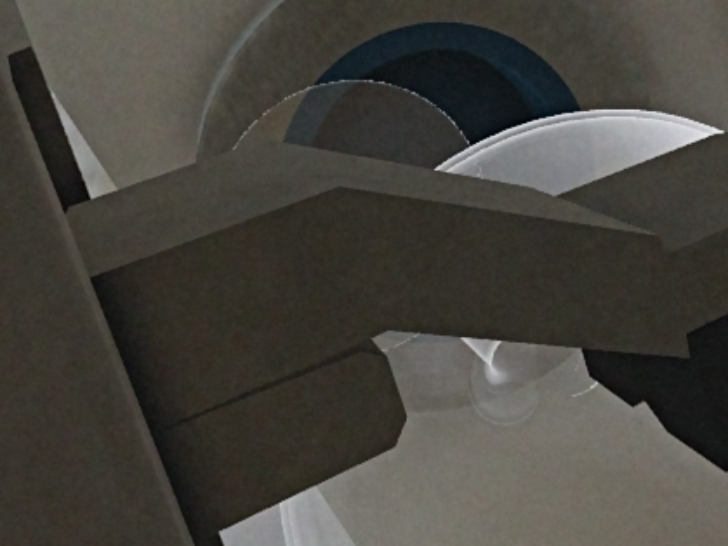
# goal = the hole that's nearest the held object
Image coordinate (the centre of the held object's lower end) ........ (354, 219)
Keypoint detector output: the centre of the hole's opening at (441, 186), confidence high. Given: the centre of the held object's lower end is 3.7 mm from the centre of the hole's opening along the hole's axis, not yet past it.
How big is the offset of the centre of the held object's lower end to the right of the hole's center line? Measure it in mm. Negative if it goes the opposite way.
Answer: -24
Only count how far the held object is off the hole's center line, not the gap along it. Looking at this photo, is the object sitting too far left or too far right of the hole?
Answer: It's sitting too far left.
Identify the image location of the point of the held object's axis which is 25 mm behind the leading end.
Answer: (378, 240)
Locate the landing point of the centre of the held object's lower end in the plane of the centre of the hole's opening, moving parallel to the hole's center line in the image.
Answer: (352, 216)
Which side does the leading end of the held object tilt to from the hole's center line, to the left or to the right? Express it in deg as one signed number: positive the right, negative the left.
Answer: -5
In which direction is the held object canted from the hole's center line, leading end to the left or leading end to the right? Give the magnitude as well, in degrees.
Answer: 5 deg left
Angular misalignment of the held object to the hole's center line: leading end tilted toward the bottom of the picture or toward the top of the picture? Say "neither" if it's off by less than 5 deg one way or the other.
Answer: neither
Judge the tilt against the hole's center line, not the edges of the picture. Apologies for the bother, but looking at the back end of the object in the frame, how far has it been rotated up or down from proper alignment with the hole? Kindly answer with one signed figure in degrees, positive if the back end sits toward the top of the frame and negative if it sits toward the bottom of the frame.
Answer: +2°
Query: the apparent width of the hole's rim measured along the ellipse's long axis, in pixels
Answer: 274
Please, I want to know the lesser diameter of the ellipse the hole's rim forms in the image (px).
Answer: 259
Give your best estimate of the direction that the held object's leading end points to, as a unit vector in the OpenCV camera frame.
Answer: [-0.34, -0.11, 0.93]
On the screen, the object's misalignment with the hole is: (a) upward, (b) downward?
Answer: (b) downward
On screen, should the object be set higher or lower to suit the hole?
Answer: higher
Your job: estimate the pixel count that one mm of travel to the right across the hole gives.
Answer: 3.7
